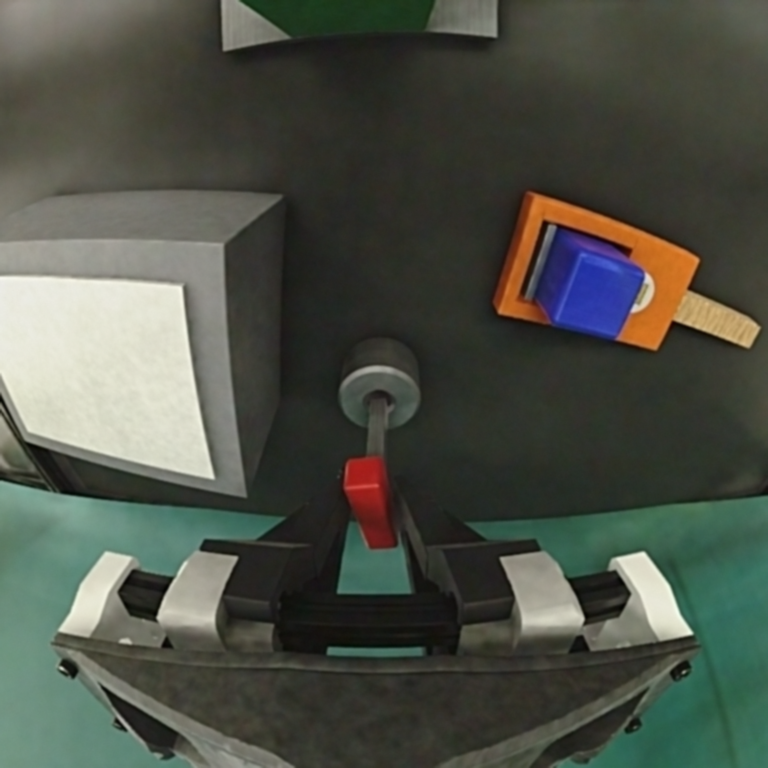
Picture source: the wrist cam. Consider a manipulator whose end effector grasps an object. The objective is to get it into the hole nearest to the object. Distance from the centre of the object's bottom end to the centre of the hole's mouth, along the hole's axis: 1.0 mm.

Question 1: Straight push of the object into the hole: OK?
Yes. It's lined up and straight, so slide it straight in.
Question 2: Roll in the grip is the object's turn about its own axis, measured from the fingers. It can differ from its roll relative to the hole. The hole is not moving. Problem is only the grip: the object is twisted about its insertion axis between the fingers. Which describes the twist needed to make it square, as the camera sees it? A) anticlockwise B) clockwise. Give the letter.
B
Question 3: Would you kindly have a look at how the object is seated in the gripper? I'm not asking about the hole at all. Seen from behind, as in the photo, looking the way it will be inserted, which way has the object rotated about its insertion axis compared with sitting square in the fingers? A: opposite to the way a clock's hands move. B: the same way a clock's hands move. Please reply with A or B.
A
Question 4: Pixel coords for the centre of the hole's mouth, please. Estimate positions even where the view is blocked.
(379, 402)
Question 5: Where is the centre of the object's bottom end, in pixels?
(379, 403)
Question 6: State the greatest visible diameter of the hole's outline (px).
31 px
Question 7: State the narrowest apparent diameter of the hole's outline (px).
24 px
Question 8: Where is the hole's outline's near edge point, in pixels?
(379, 390)
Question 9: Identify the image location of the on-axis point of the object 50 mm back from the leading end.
(375, 477)
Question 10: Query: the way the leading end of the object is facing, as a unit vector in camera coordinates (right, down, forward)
[0.02, -0.60, 0.80]
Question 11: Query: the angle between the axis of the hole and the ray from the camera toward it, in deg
40°
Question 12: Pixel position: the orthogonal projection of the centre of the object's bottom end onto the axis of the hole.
(379, 403)
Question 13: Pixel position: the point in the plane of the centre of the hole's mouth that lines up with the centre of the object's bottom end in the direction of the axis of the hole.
(379, 402)
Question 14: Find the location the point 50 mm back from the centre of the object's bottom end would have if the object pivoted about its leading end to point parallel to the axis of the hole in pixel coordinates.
(375, 478)
